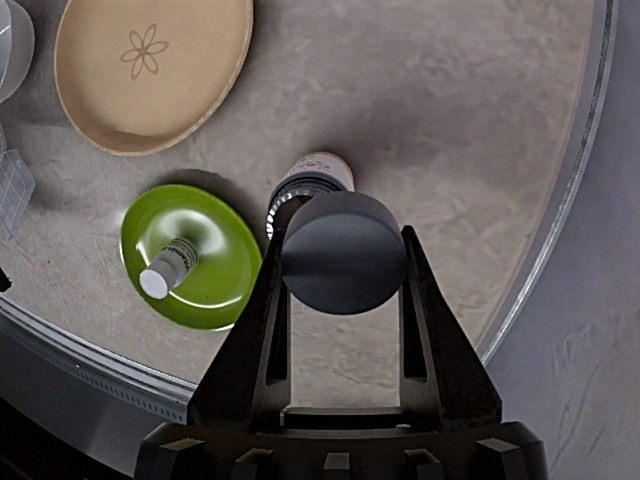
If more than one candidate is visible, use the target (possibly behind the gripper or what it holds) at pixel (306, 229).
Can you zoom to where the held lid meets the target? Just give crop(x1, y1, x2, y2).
crop(220, 60, 490, 330)
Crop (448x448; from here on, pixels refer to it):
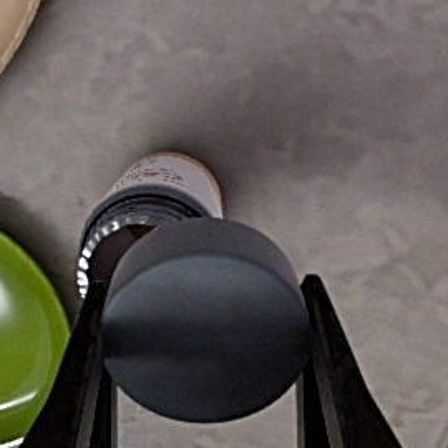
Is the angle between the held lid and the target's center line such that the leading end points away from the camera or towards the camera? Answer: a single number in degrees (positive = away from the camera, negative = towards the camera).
-8
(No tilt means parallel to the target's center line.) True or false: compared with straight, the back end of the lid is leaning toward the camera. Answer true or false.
false
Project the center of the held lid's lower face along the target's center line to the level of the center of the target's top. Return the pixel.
(205, 272)
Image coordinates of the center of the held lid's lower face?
(204, 306)
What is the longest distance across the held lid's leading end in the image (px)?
191 px
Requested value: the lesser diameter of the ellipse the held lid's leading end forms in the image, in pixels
163 px
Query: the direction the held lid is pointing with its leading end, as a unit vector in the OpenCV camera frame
[0.06, -0.52, 0.85]
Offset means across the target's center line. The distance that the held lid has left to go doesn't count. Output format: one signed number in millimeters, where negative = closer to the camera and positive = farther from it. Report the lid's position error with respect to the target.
-6.2
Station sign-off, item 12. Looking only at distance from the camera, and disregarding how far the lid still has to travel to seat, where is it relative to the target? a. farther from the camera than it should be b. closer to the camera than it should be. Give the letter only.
b
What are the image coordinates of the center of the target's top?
(143, 281)
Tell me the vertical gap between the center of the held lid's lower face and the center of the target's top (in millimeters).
24.7 mm
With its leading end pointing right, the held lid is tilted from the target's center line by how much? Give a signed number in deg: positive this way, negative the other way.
-2
